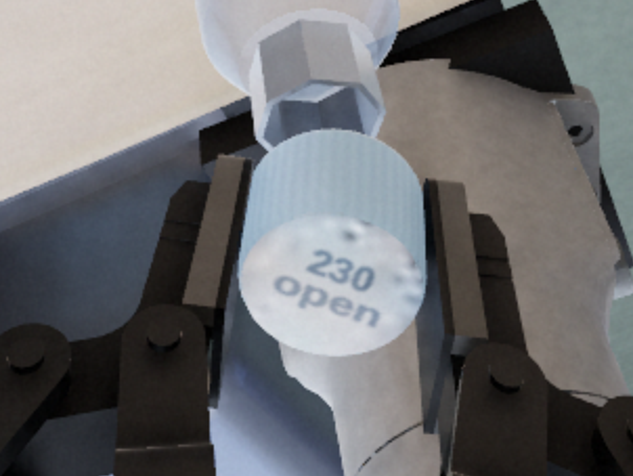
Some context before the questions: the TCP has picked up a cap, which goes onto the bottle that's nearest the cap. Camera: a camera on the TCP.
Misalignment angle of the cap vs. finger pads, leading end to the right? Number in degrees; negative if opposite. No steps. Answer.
0
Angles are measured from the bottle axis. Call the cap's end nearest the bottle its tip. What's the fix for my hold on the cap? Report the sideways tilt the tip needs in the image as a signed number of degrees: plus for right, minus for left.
-9°
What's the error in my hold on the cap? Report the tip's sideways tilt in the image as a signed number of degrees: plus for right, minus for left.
9°
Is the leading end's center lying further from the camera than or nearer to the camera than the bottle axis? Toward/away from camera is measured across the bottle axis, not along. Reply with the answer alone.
nearer
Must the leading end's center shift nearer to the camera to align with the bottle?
no
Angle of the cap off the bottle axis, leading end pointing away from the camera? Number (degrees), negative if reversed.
+14
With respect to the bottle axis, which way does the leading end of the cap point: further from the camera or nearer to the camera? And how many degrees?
further, 14°
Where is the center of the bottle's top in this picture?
(321, 125)
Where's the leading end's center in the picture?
(335, 199)
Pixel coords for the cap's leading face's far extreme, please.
(344, 268)
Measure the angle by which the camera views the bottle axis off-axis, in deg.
49°
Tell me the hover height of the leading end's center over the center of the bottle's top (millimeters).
22 mm
